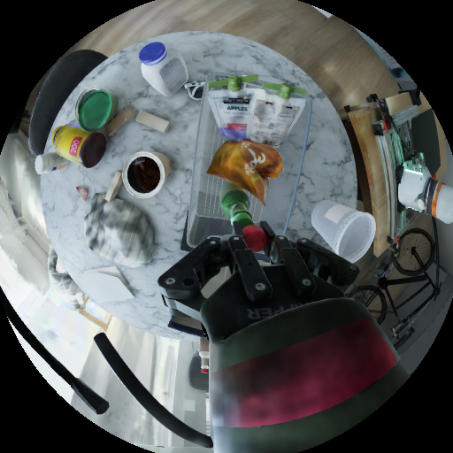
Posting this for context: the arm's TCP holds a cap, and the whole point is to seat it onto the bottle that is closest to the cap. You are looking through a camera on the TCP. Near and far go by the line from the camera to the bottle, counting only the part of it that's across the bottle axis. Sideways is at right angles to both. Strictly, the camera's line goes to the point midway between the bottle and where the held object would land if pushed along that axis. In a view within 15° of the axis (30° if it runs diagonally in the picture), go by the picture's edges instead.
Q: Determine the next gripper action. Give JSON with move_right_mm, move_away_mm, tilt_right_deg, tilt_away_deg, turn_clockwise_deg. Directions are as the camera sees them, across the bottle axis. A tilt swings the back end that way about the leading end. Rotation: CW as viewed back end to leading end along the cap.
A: {"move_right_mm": -3.7, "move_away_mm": -2.2, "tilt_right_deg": 0, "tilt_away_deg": 0, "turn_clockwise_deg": 0}

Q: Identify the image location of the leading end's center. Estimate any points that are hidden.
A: (251,235)

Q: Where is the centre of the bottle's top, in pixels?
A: (244,227)

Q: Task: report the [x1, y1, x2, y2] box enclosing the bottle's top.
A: [234, 218, 253, 235]

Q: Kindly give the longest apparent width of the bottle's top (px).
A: 20 px

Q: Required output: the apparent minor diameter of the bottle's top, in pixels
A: 17 px

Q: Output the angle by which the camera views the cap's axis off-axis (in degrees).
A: 30°

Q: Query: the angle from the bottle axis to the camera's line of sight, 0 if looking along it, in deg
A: 26°

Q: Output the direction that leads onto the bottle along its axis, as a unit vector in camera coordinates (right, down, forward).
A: [-0.06, -0.41, 0.91]

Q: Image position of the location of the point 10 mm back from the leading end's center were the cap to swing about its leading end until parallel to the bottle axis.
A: (253,240)

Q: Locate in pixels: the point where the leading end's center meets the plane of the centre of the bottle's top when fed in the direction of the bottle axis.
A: (248,227)
